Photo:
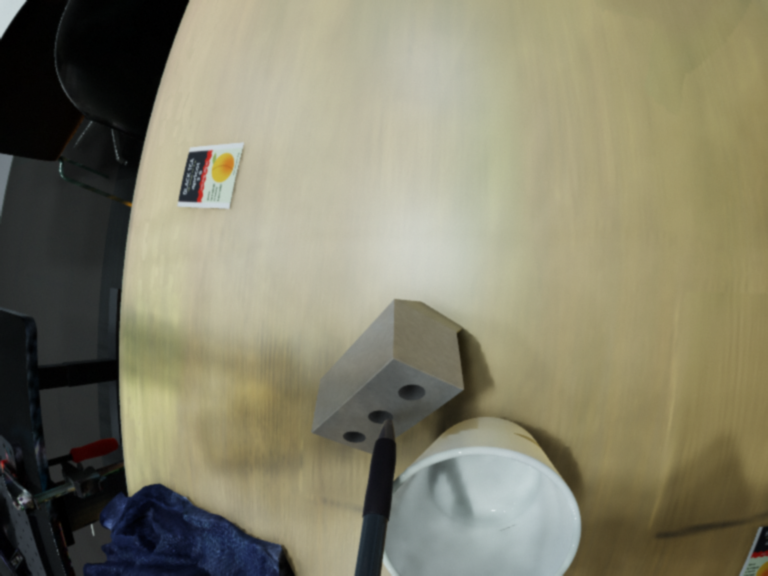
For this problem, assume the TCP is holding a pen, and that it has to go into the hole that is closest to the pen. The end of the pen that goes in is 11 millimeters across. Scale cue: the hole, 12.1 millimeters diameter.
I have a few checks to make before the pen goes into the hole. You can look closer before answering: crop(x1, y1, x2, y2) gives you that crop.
crop(320, 400, 450, 530)
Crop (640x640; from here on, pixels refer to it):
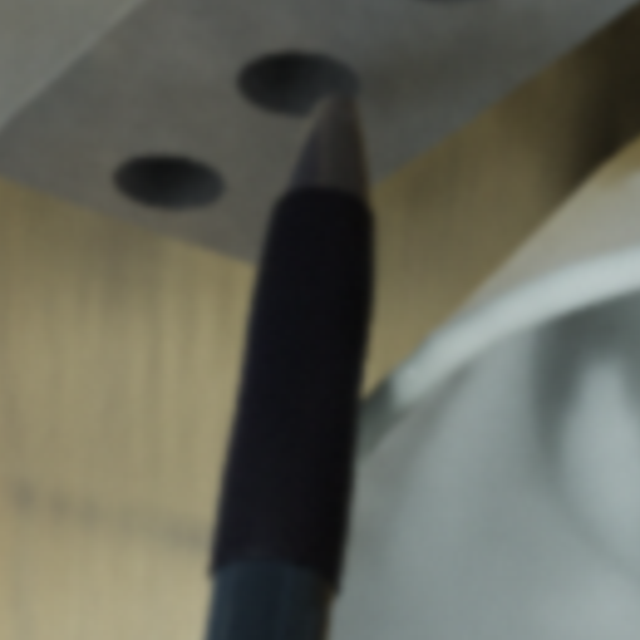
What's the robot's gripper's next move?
Tilt the pen's tail end 5° to the right and 8° away from the viewer, pivoting on its leading end. Move the pen 4.0 mm to the left and 1.7 mm toward the viewer. Then slide it straight in.
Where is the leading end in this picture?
(338, 105)
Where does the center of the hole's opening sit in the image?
(298, 84)
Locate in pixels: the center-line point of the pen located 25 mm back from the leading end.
(309, 312)
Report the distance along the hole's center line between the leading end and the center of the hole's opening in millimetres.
1.3 mm
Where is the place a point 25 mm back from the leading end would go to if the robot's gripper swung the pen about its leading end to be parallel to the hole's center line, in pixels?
(331, 332)
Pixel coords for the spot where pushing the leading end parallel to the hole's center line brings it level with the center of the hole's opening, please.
(338, 95)
